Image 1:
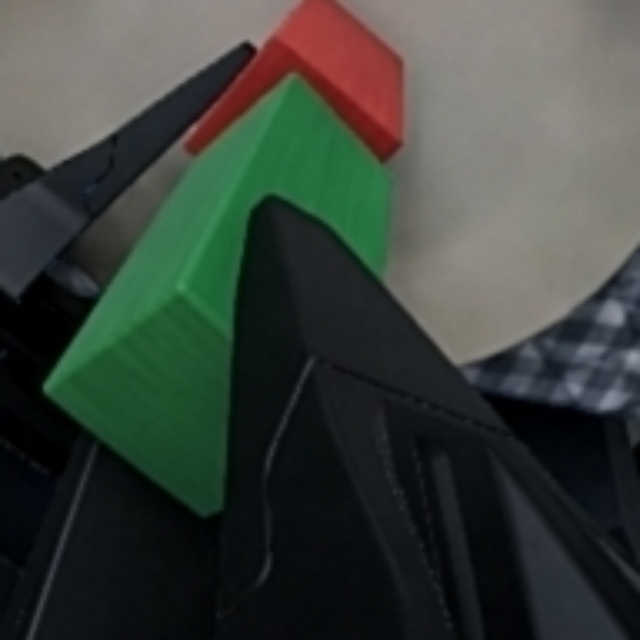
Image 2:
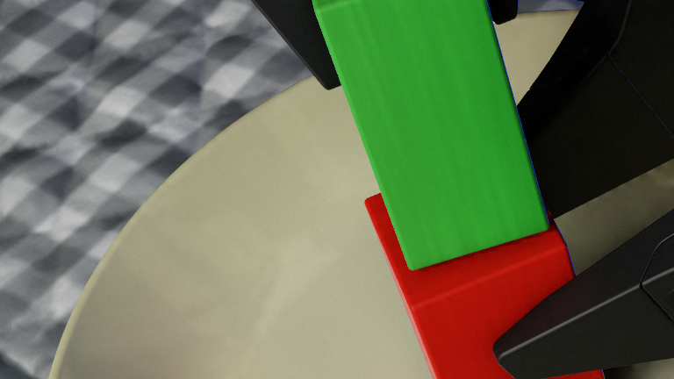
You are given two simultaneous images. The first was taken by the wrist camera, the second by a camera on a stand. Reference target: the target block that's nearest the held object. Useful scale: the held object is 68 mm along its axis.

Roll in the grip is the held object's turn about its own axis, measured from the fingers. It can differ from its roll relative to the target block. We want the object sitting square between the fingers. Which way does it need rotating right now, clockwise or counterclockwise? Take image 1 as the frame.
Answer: It needs rotating counterclockwise, by 6.4°.

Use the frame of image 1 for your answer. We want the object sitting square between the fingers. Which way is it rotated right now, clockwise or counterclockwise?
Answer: Right now it's rotated clockwise, by 6.4°.

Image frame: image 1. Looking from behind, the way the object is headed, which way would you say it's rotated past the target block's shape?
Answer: Clockwise.

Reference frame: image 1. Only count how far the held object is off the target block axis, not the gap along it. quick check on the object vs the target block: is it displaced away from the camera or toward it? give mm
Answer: away from the camera, 3.1 mm

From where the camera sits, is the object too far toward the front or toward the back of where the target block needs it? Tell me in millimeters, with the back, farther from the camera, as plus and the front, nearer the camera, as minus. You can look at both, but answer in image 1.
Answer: +3.1 mm

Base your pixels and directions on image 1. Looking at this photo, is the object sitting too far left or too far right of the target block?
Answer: It's sitting too far right.

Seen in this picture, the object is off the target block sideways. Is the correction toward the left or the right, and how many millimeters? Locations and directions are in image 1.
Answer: Toward the left, 2.4 mm
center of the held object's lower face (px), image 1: (293, 165)
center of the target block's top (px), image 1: (288, 145)
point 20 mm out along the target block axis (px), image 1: (268, 193)
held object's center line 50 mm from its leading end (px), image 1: (231, 327)
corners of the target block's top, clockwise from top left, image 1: (275, 32), (405, 144), (299, 244), (179, 148)
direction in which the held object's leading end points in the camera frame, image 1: [0.24, -0.52, 0.82]
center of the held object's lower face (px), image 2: (465, 200)
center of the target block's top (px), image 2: (461, 219)
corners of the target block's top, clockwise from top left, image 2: (361, 196), (511, 136), (569, 244), (409, 308)
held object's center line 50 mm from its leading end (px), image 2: (404, 12)
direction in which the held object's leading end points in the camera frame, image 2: [0.26, 0.67, 0.70]
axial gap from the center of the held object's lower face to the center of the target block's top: 0.0012 m
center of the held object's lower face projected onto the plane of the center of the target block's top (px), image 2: (466, 204)
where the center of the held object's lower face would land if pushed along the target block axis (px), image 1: (294, 163)
